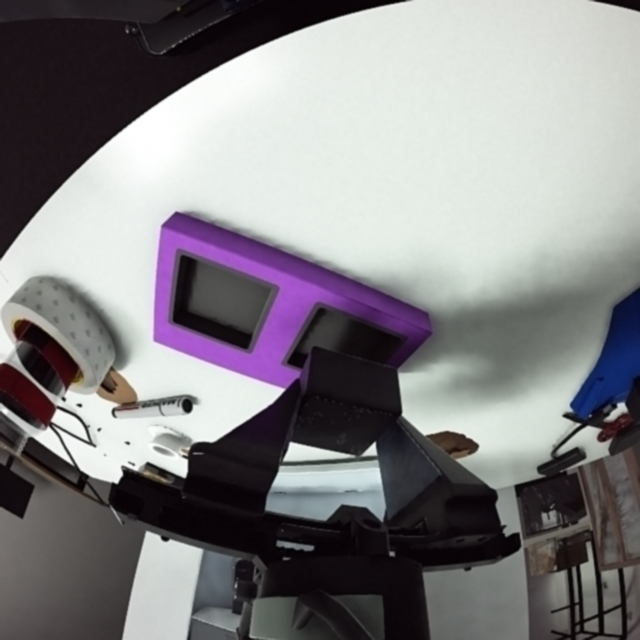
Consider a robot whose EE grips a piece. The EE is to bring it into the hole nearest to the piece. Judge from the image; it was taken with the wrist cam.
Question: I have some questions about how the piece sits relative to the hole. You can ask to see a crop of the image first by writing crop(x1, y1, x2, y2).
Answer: crop(200, 280, 410, 490)
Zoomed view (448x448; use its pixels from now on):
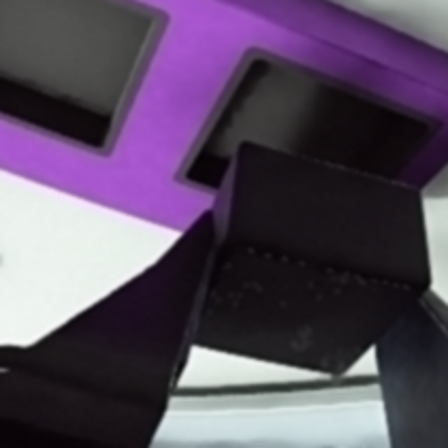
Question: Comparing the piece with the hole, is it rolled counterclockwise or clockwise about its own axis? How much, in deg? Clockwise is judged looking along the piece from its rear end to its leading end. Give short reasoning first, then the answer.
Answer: Across its leading end, its midline runs from x=213, y=199 to x=380, y=242
Matched to the hole, that would run from x=216, y=193 to x=376, y=247
So it's rolled about 6° counterclockwise
Final answer: 6° counterclockwise
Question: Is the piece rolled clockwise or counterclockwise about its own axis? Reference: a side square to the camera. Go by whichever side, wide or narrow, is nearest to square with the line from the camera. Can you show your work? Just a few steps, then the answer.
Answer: Across its leading end, its midline runs from x=213, y=199 to x=380, y=242
Square to the camera, that would run from x=210, y=218 to x=389, y=224
So it's rolled about 19° clockwise
Final answer: clockwise
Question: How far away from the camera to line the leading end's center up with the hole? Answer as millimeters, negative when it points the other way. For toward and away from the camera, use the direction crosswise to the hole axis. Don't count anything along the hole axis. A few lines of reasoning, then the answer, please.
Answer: Leading end at x=299, y=222, hole at x=301, y=154
Gap along the axis ≈ 17.0 mm
Pushed straight in, it lands at x=302, y=173
Its miss has a component of 19.1 px away from the camera
Scale that way ≈ 2.33 px/mm
Offset = 19.1 / 2.33 = 8.2 mm
Final answer: -8.2
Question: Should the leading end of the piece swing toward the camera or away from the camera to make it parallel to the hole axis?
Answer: toward
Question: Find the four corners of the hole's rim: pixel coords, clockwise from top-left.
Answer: x=255, y=56, x=431, y=125, x=335, y=228, x=183, y=178
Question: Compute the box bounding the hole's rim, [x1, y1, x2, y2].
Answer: [183, 56, 431, 228]
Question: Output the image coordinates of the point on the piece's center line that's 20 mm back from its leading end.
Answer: x=296, y=284
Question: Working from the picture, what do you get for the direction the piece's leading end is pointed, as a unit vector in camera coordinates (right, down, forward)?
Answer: [0.08, -0.64, 0.77]
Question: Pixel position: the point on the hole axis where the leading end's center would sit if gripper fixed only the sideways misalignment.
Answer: x=298, y=204
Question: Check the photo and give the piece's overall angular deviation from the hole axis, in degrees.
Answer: 3
